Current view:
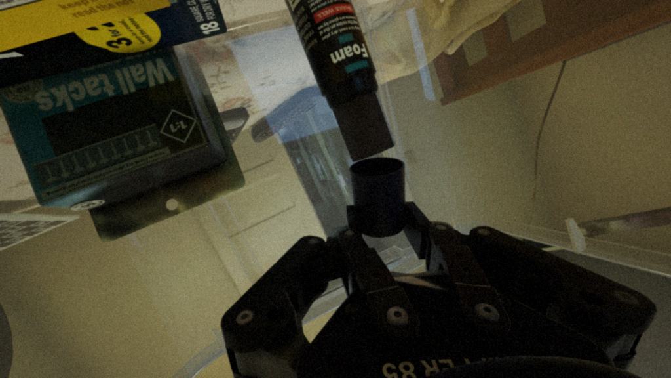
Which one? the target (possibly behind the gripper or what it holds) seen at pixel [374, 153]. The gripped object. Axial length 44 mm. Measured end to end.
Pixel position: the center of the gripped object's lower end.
(376, 165)
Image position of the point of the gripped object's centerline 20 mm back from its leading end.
(378, 194)
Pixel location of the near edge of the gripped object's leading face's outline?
(378, 176)
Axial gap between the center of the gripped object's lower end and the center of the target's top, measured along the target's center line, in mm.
8.0 mm
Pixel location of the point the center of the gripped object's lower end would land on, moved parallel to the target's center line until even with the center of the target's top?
(371, 154)
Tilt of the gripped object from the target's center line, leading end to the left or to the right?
right
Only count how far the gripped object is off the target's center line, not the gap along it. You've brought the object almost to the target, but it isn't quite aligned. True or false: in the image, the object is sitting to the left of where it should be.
True
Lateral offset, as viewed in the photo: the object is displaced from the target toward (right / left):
Left
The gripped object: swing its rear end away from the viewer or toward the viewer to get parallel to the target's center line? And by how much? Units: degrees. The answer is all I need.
13 degrees toward
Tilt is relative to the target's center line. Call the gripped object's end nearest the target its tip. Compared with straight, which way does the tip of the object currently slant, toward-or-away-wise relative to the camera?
Toward the camera
